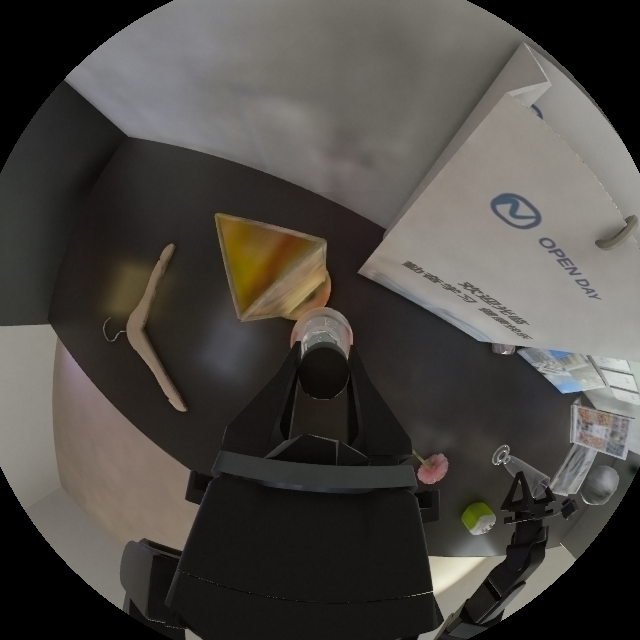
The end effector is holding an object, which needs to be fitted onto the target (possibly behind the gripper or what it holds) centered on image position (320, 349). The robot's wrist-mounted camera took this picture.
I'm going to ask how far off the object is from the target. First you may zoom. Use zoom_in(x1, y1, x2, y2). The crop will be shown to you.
zoom_in(280, 310, 380, 410)
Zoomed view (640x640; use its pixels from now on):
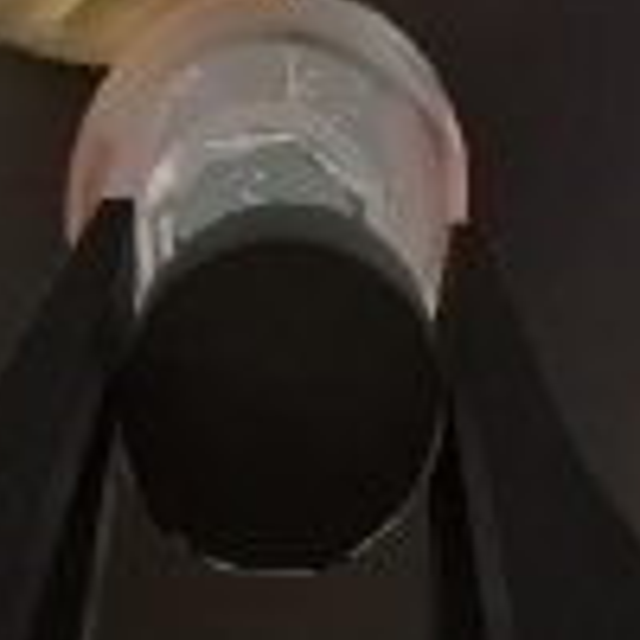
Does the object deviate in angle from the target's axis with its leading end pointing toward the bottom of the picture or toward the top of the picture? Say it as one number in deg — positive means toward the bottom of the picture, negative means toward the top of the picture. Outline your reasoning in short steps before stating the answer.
Leading end at (281, 365)
10 mm back along its center line: (280, 397)
If it were straight, that would be at (280, 387)
The difference has a component of 9.5 px toward the bottom of the picture
At about 10.53 px/mm, that's 9.5 / 10.53 = 0.9 mm
Its back end leans asin(0.9 / 10) = 5° that way, so its leading end points toward the top of the picture
Answer: -5
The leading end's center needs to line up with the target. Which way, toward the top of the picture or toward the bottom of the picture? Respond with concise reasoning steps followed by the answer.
Leading end at (281, 365), target at (259, 252)
Gap along the axis ≈ 30.8 mm
Pushed straight on, it lands at (282, 310)
Its miss has a component of 58.1 px toward the bottom of the picture
Scale that way ≈ 8.38 px/mm
Offset = 58.1 / 8.38 = 6.9 mm
Answer: up
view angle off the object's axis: 17 degrees
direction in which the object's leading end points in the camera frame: [0.03, -0.11, 0.99]
